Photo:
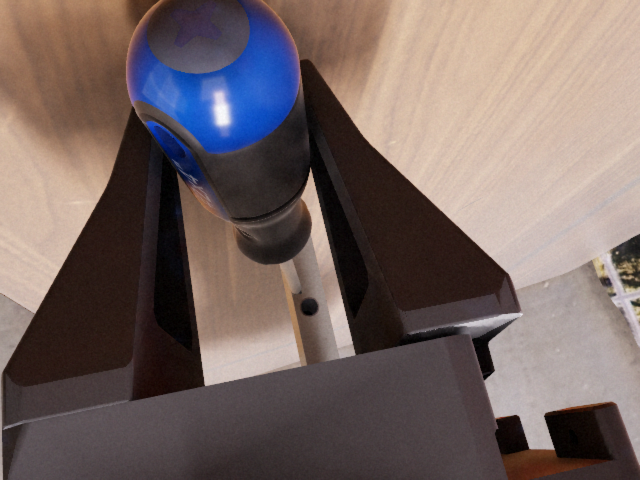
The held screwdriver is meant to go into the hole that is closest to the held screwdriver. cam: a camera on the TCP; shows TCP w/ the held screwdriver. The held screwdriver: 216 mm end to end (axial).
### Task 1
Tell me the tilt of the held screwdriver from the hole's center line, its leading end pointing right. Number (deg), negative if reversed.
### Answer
7.0

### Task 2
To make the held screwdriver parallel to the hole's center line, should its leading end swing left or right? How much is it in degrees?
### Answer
left, 7.0°

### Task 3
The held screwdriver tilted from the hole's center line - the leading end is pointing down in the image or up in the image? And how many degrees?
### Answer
up, 1.9°

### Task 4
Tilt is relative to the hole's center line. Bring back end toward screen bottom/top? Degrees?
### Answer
Toward screen top, 1.9°

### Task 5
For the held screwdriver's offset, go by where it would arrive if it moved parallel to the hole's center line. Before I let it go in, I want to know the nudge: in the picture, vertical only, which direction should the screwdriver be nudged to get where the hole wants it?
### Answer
Down
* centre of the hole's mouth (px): x=309, y=306
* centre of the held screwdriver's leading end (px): x=297, y=292
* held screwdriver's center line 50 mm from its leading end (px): x=288, y=268
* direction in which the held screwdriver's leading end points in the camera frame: [0.04, 0.30, 0.95]
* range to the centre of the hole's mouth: 31.2 cm
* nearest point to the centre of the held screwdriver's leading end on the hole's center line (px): x=310, y=302
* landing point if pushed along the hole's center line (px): x=296, y=296
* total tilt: 7.2°
